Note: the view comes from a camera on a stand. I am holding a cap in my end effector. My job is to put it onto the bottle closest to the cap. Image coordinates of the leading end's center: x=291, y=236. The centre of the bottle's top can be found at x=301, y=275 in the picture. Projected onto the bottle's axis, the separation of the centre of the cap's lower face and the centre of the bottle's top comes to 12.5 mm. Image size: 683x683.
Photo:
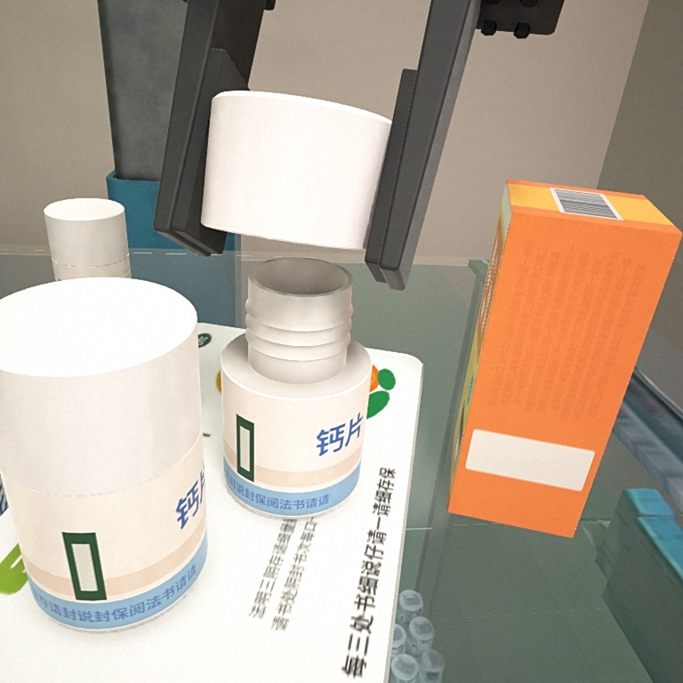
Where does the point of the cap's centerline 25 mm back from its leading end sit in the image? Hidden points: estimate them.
x=306, y=120

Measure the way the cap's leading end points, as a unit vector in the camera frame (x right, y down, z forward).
[-0.15, 0.96, 0.22]

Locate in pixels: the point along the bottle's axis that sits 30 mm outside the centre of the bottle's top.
x=306, y=151

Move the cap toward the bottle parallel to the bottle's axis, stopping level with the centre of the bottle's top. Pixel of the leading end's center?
x=289, y=287

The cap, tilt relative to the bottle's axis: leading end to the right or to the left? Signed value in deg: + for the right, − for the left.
-5

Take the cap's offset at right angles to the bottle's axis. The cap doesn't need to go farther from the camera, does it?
Yes, it does.

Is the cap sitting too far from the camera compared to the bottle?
No

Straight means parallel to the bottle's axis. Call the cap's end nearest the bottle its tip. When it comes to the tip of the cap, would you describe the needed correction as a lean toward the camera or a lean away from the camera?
Away

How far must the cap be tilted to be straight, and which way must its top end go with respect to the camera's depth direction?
15 degrees, top end toward the camera
